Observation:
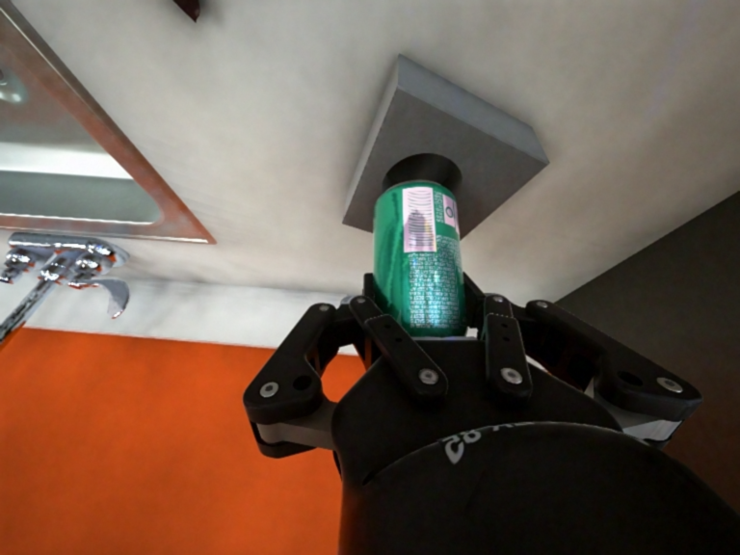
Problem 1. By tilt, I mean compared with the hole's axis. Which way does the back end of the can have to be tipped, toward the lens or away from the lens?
Toward the lens
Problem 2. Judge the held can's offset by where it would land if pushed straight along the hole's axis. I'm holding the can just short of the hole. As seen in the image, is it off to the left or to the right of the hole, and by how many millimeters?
To the left, 5.4 mm
